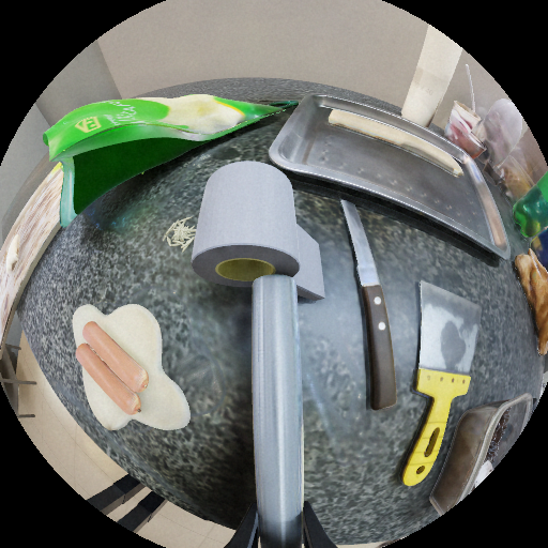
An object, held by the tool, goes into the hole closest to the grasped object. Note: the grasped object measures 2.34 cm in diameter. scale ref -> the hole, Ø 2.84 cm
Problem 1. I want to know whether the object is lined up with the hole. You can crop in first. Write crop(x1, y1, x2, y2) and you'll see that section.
crop(110, 190, 400, 480)
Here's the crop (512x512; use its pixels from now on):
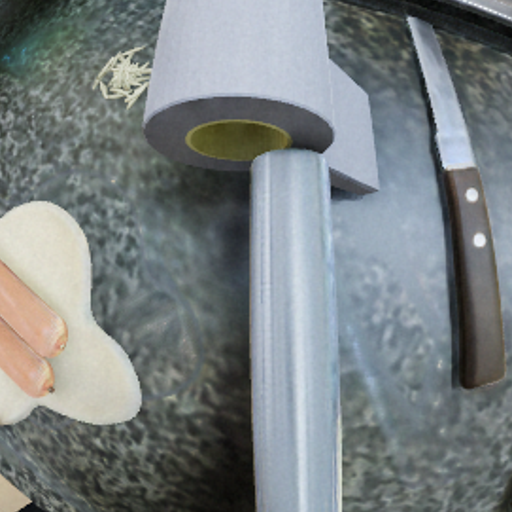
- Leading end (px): x=289, y=164
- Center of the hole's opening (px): x=238, y=142
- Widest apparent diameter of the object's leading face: 77 px
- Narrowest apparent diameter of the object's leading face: 31 px
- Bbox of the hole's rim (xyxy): [190, 122, 287, 159]
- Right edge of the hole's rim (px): x=287, y=142
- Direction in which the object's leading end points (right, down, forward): [-0.02, -0.90, 0.44]
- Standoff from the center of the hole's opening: 4.7 mm
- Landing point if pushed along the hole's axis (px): x=289, y=150
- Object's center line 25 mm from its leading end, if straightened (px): x=292, y=247

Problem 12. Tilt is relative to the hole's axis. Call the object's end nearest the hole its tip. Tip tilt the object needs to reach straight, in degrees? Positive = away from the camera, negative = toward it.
-5°

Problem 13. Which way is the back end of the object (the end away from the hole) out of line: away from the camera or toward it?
Toward it

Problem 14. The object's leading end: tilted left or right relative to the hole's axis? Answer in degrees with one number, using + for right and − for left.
1

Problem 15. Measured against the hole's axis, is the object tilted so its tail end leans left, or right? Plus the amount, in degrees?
1° left

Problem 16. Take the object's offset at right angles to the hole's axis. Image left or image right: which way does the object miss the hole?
Image right

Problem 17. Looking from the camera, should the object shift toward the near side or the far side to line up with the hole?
Near side

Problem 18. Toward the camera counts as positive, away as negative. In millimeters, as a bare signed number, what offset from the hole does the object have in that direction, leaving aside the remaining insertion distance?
-6.3
